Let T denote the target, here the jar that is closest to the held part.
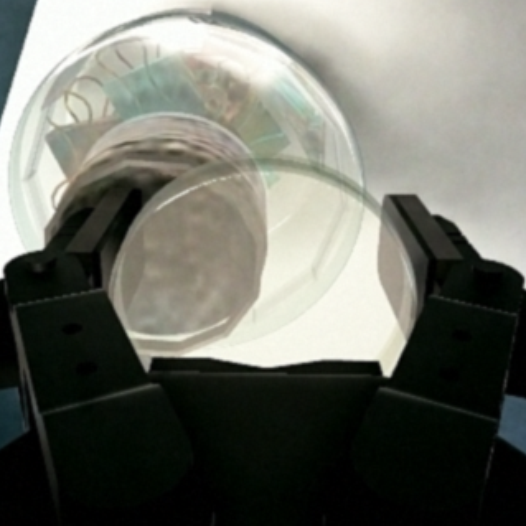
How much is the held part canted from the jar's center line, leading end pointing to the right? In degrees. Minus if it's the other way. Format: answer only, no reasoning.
0
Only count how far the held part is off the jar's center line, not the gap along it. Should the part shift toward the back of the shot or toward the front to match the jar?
Toward the back
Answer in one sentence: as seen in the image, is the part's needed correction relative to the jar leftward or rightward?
Its needed correction is leftward.
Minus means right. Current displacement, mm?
-24.1 mm
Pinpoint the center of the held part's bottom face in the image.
x=262, y=291
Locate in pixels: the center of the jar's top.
x=154, y=263
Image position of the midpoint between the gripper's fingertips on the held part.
x=262, y=232
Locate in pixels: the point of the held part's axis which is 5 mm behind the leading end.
x=263, y=304
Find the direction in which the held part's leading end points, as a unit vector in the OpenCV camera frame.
[-0.01, -0.35, 0.94]
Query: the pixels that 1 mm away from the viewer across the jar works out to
3.8
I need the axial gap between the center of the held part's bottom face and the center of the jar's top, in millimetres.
22.6
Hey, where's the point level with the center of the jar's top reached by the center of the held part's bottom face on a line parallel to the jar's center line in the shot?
x=262, y=242
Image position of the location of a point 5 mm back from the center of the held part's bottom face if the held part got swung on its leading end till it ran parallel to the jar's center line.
x=263, y=304
